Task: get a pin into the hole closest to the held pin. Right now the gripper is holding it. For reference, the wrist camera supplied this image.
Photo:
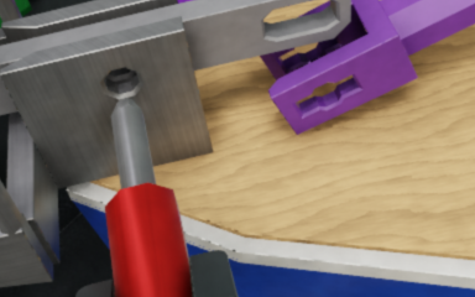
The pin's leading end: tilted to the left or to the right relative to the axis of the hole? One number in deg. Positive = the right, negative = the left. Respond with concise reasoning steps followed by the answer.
Leading end at (125, 103)
50 mm back along its center line: (152, 267)
If it were straight, that would be at (145, 267)
The difference has a component of 6.8 px to the right
At about 4.67 px/mm, that's 6.8 / 4.67 = 1.5 mm
Its rear end leans asin(1.5 / 50) = 2° that way, so its leading end points to the left
Answer: -2
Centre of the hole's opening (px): (122, 83)
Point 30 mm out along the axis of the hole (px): (132, 167)
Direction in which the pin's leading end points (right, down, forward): [-0.16, -0.71, 0.68]
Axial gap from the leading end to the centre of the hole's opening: 9.5 mm
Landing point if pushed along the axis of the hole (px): (122, 78)
